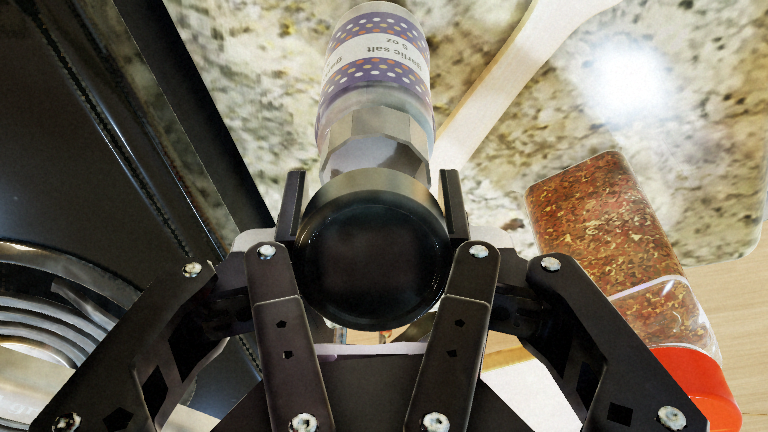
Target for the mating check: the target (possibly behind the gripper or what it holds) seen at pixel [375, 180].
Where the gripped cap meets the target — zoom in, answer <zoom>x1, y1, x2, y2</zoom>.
<zoom>210, 60, 520, 370</zoom>
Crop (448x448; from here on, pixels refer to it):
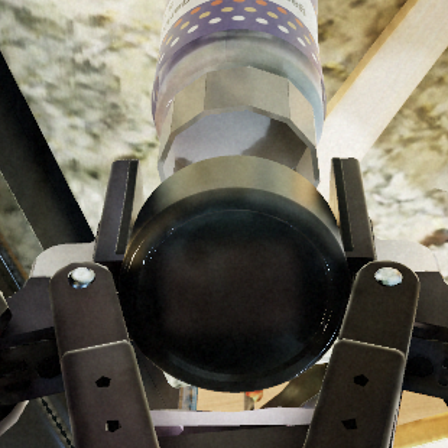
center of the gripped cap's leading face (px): [237, 252]
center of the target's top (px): [239, 174]
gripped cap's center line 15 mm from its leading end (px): [236, 284]
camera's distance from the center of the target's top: 22.1 cm
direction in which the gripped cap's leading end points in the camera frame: [0.00, -0.40, 0.92]
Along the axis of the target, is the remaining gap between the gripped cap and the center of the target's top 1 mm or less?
no
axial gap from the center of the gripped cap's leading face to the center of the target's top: 30.7 mm
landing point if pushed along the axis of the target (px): [239, 166]
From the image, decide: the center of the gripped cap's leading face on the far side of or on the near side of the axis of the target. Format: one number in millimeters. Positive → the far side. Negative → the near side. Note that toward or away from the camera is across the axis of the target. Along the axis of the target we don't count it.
-2.3
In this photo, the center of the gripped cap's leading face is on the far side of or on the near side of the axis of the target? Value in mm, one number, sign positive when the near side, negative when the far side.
+2.3
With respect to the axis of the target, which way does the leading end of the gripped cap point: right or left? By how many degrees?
0 deg
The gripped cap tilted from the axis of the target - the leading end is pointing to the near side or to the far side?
far side
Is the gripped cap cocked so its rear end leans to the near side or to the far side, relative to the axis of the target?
near side
